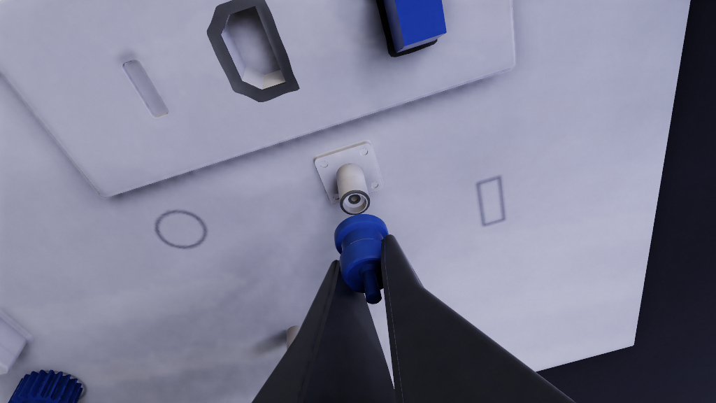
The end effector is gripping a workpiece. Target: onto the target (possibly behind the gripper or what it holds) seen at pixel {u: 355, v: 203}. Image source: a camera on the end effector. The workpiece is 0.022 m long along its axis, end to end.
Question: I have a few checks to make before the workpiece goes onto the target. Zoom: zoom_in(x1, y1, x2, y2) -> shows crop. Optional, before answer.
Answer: zoom_in(260, 170, 450, 360)
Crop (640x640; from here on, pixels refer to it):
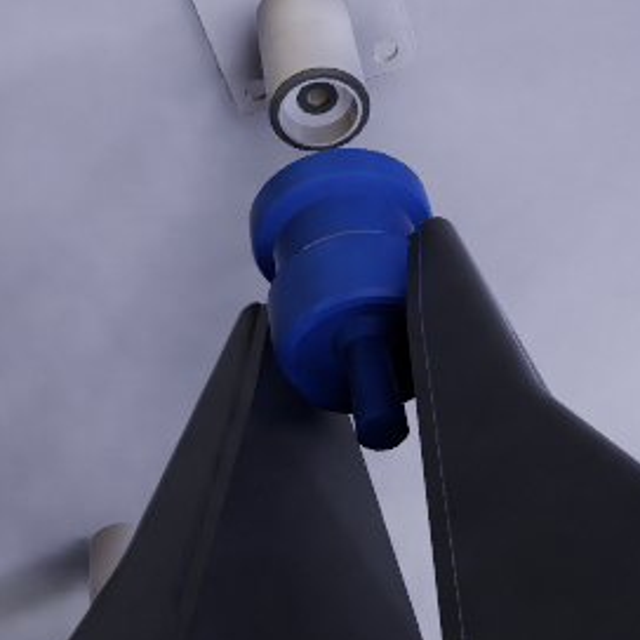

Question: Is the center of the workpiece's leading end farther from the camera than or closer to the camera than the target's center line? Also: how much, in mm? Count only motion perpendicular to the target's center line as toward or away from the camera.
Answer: farther, 1.9 mm

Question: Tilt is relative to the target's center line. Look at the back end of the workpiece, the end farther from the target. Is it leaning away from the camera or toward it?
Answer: Away

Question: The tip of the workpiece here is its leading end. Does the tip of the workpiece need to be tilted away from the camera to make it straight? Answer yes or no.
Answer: yes

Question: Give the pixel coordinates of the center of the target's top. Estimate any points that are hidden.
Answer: [320, 113]

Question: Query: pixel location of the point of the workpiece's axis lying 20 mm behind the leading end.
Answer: [379, 416]

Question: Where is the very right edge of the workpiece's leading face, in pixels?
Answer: [427, 195]

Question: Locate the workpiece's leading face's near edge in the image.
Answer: [325, 145]

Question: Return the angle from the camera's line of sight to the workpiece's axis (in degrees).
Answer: 43°

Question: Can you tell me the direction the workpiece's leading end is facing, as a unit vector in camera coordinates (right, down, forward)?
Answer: [-0.13, -0.62, 0.78]

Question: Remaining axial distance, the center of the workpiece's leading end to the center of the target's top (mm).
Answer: 10.7 mm

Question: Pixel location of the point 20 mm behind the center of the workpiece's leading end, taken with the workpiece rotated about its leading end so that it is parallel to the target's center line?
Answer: [374, 405]

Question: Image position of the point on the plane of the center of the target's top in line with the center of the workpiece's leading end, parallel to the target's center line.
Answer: [322, 131]

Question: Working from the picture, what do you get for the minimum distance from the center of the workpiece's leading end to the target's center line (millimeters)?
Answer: 1.9 mm
